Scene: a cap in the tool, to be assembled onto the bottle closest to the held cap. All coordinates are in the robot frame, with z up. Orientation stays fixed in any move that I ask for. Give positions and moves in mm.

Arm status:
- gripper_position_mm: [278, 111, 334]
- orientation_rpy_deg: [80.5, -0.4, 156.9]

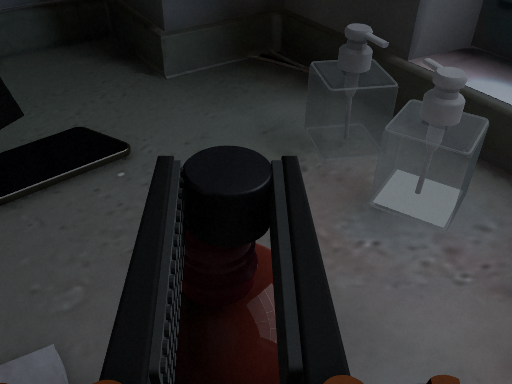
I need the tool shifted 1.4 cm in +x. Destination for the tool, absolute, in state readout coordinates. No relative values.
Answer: [292, 111, 334]
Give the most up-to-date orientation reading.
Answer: [80.5, -0.4, 156.9]
